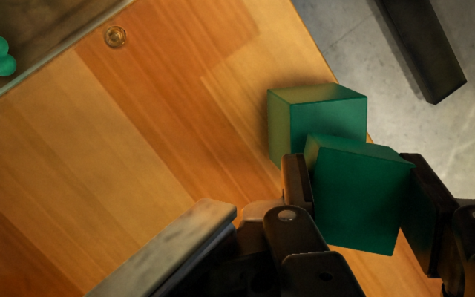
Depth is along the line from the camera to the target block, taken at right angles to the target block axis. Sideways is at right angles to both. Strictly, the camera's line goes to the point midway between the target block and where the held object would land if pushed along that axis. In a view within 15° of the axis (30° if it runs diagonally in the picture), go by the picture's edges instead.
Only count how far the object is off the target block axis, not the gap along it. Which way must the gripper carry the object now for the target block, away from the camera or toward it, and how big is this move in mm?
Toward the camera, 8.3 mm.

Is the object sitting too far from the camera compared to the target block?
Yes

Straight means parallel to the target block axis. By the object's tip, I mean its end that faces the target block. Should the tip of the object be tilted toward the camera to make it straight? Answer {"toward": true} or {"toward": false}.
{"toward": true}

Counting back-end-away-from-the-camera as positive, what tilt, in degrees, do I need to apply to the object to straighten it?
16 degrees

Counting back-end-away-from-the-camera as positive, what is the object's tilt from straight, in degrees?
-16 degrees

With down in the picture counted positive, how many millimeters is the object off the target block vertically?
8.5 mm

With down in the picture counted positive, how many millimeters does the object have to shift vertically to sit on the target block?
-8.5 mm

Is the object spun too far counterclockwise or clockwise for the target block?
Clockwise
